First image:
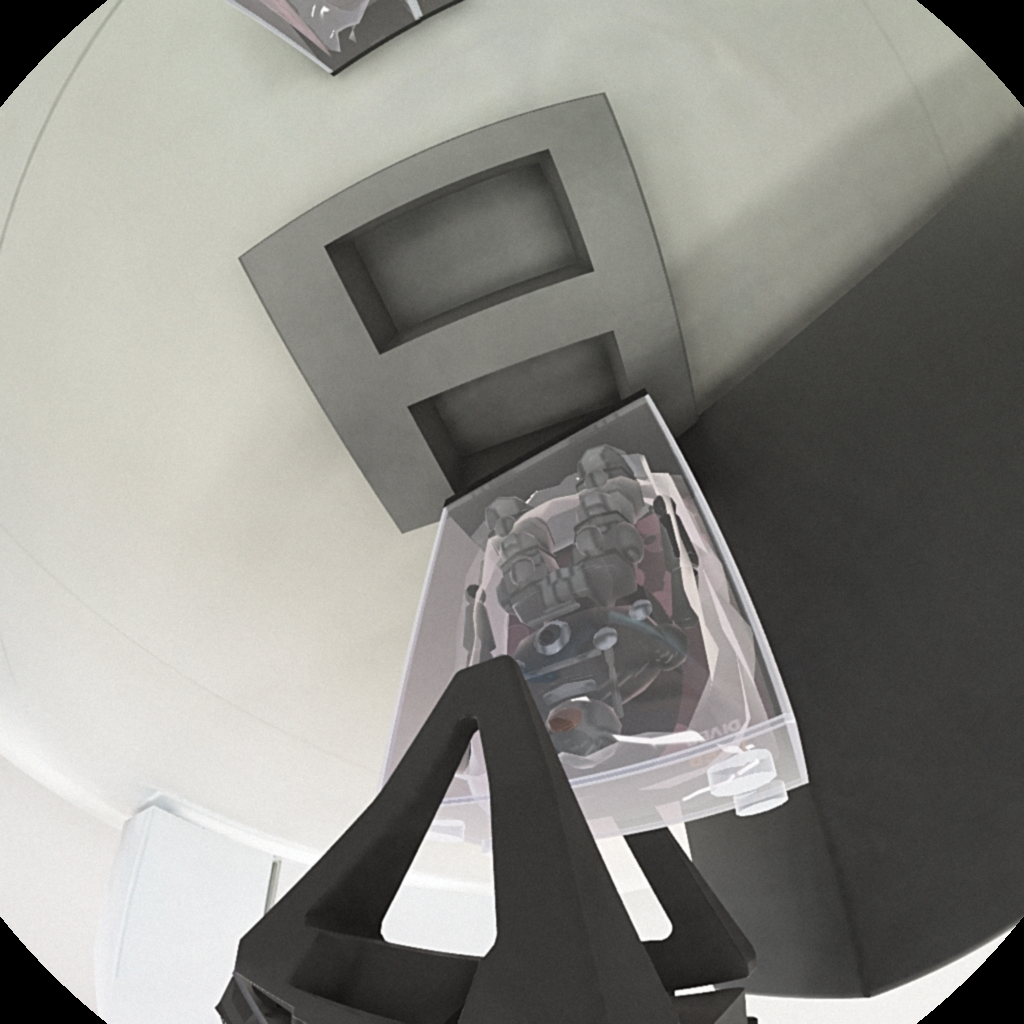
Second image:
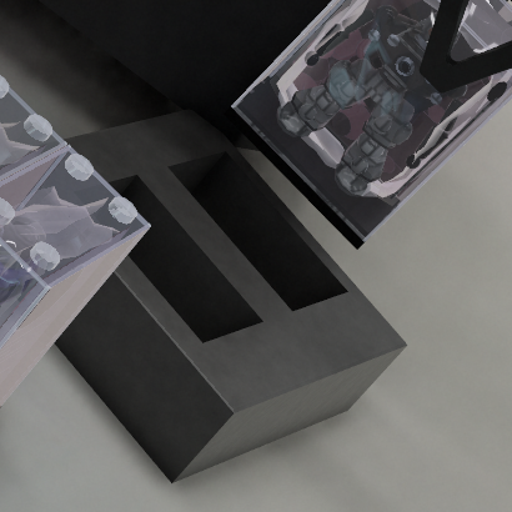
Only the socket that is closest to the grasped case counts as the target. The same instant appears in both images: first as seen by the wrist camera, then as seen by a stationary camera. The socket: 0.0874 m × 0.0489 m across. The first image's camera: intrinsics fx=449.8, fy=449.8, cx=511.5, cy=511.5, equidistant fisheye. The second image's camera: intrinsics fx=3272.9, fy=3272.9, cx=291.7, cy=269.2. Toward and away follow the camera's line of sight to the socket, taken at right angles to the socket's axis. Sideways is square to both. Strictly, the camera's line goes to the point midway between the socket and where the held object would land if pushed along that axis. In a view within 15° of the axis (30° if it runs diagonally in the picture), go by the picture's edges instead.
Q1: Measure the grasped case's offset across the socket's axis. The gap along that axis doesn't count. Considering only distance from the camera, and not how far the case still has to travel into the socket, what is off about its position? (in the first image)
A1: It is too far from the camera
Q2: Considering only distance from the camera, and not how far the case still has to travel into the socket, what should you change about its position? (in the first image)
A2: Move it closer to the camera
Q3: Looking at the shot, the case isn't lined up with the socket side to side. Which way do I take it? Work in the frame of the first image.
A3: Left
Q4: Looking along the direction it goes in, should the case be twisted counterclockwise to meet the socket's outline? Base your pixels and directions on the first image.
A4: No.
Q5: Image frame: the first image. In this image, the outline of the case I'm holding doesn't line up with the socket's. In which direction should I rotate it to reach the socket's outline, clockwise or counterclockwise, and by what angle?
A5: Clockwise, 13°.
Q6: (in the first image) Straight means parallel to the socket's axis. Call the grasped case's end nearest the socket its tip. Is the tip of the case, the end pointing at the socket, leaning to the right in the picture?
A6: Yes
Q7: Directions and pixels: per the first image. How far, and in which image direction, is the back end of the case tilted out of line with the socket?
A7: 4° to the left
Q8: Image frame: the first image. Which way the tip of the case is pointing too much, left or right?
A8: It points too much to the right.
